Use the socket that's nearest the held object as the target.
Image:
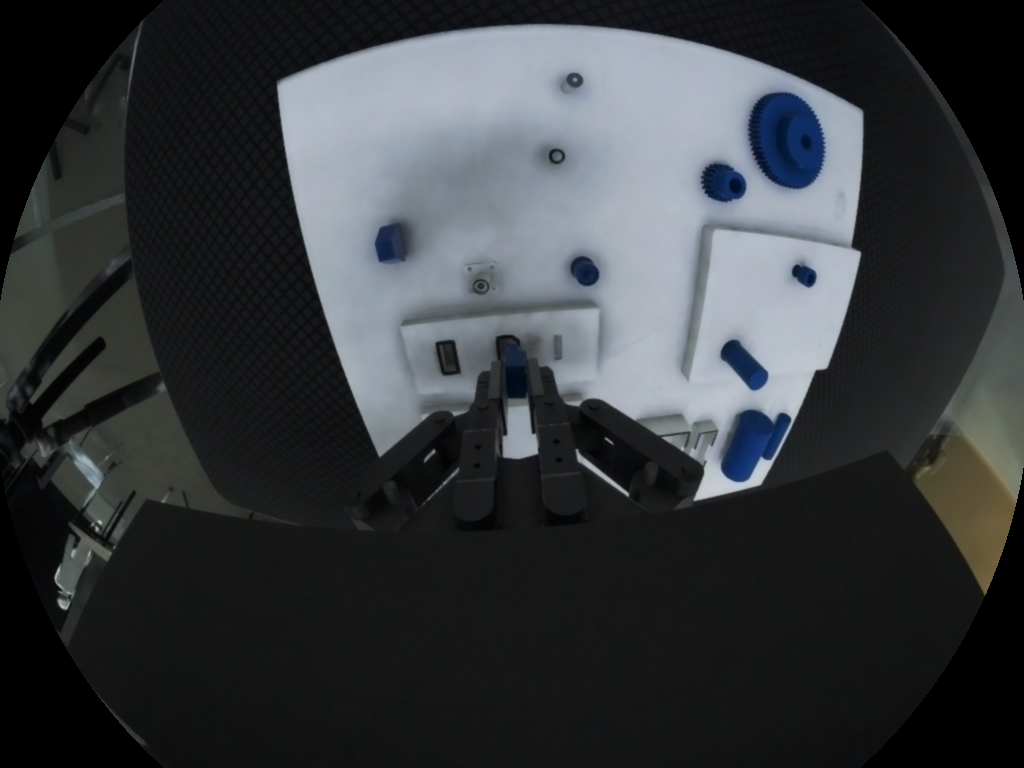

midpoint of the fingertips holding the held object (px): (516, 381)
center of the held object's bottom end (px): (514, 357)
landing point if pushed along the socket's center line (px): (514, 352)
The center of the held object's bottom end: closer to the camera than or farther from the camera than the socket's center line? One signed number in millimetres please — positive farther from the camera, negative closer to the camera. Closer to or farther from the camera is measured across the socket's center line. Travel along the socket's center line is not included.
0.4
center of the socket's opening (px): (509, 352)
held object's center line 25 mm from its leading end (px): (516, 382)
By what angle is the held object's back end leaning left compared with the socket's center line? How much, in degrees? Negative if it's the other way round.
1
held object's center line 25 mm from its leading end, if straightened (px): (516, 382)
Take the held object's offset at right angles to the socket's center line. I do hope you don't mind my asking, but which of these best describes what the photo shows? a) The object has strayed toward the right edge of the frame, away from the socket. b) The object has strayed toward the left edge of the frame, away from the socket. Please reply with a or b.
a
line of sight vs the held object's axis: 32 deg
